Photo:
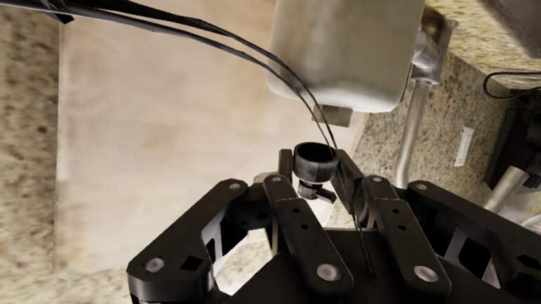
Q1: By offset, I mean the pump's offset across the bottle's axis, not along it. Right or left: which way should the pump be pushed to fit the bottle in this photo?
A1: It should be pushed to the right.
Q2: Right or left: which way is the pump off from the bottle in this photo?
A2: It's off to the left.
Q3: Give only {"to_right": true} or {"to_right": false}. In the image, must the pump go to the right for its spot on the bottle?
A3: {"to_right": true}
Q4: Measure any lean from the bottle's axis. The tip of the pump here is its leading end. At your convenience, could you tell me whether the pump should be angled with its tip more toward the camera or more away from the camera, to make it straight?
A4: Away
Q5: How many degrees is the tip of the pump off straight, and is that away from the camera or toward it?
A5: 23°, toward the camera
